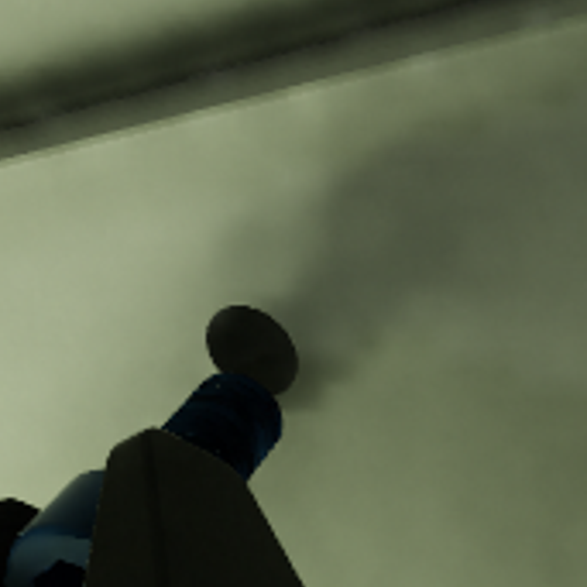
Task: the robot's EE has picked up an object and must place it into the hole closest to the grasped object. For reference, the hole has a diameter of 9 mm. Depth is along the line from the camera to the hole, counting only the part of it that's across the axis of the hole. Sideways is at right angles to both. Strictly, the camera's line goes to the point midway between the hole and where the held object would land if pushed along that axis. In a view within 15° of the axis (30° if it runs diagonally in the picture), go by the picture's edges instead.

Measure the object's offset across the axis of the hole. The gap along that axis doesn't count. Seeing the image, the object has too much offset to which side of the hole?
The right
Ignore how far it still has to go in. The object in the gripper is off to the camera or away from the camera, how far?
Away from the camera, 2.9 mm.
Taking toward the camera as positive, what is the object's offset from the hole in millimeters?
-2.9 mm
